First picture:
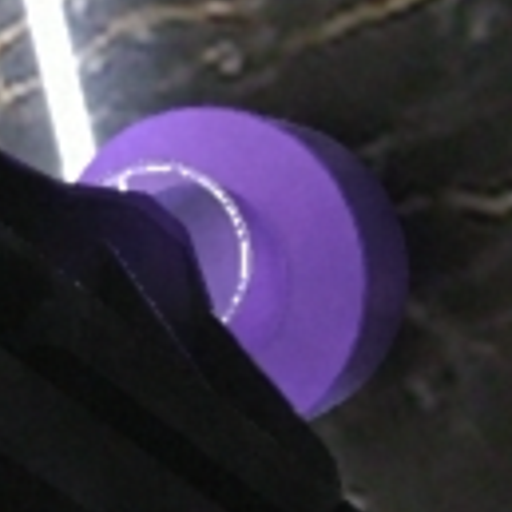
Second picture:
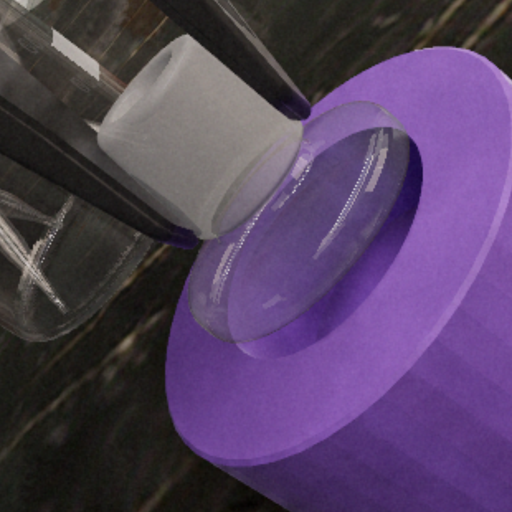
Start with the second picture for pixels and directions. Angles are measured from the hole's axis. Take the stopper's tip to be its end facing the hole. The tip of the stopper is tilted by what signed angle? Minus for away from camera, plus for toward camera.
+7°

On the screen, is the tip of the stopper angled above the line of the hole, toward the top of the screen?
No

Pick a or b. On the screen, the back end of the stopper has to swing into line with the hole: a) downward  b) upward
a

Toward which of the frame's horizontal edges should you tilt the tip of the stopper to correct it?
Toward the top edge

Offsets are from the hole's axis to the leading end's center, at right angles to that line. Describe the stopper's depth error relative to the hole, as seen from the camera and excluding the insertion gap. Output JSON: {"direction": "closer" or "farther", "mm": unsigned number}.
{"direction": "closer", "mm": 7}

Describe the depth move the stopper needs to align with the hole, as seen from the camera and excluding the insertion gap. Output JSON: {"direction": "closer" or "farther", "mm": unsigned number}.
{"direction": "farther", "mm": 7}
